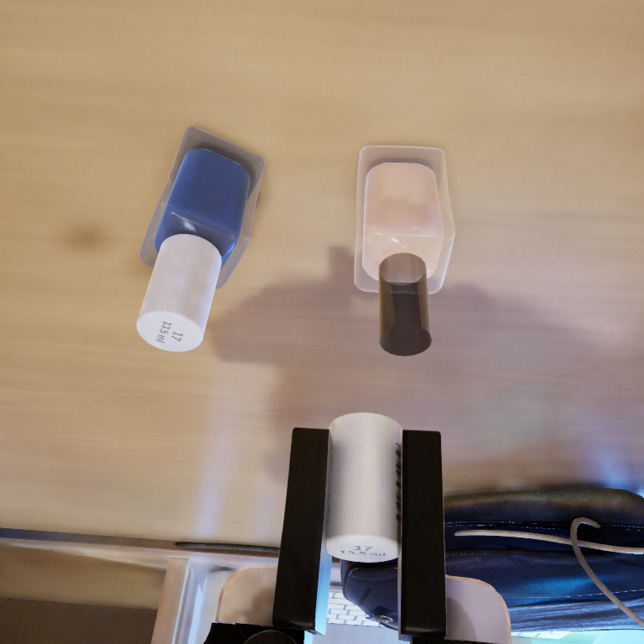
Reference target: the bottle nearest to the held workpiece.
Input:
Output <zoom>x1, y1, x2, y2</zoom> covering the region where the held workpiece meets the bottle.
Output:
<zoom>180, 300, 510, 630</zoom>
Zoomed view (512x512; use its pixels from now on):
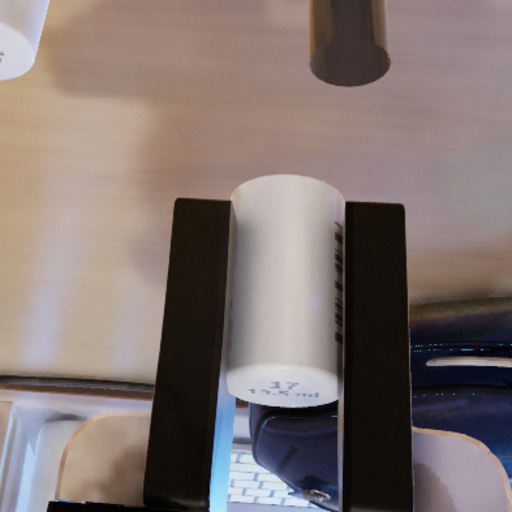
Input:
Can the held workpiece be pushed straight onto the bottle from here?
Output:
Not yet. Move the held workpiece 10.0 mm right and 4.6 mm to the near side. Then slide it straight on.
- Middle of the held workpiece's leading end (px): (287, 201)
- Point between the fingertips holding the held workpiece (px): (290, 229)
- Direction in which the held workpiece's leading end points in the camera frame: [0.07, -0.78, 0.62]
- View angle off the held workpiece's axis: 62.2°
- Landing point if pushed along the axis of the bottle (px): (288, 81)
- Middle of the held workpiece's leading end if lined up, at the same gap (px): (355, 187)
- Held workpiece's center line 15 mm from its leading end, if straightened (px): (286, 298)
